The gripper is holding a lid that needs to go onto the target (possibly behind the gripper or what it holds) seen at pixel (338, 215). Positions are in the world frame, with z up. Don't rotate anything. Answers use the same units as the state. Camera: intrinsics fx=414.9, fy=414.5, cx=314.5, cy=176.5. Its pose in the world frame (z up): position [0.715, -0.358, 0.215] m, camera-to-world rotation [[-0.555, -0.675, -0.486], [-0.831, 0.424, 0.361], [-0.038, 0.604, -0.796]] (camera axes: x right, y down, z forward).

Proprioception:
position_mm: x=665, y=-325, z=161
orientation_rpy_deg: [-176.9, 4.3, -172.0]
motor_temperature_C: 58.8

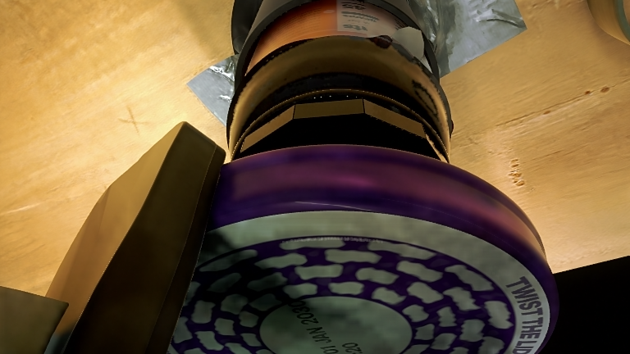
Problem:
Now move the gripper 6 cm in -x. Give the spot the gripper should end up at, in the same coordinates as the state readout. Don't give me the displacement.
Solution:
x=605, y=-325, z=161
